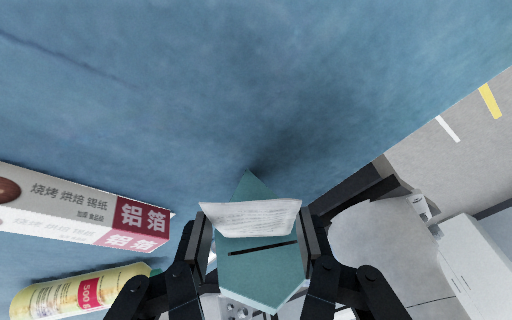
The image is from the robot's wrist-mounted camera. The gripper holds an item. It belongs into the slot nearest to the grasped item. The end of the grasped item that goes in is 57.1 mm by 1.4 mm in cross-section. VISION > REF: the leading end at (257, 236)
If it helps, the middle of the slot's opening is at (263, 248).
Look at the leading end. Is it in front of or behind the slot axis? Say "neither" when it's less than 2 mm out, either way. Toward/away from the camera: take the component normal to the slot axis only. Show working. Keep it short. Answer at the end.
Leading end at (257, 236), slot at (263, 248)
Gap along the axis ≈ 13.2 mm
Pushed straight in, it lands at (257, 241)
Its miss has a component of 5.7 px away from the viewer
Scale that way ≈ 1.08 px/mm
Offset = 5.7 / 1.08 = 5.3 mm
So: Behind

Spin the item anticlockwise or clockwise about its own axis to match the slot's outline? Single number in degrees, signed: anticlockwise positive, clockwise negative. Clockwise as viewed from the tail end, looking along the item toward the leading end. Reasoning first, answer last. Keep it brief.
Across its leading end, its midline runs from (230, 237) to (284, 235)
Matched to the slot, that would run from (230, 241) to (283, 230)
So it's rolled about 9° clockwise
So: 9

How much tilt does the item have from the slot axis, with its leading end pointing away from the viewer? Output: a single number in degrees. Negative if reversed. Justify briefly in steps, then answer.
If it were straight, the item would be seen about 23° from end-on
It's seen about 11° from end-on
Its tail end leans 23 - 11 = 12° toward the viewer, so its leading end points away from the viewer
So: 12

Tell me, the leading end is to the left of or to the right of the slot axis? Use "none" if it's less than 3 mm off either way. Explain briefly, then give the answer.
Leading end at (257, 236), slot at (263, 248)
Gap along the axis ≈ 13.2 mm
Pushed straight in, it lands at (257, 241)
Its miss has a component of 6.6 px to the left
Scale that way ≈ 1.09 px/mm
Offset = 6.6 / 1.09 = 6.1 mm
So: Left
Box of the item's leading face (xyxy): [230, 234, 284, 237]
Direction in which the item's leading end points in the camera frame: [0.05, 0.46, 0.89]
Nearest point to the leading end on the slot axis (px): (263, 242)
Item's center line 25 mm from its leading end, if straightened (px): (257, 223)
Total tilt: 12°
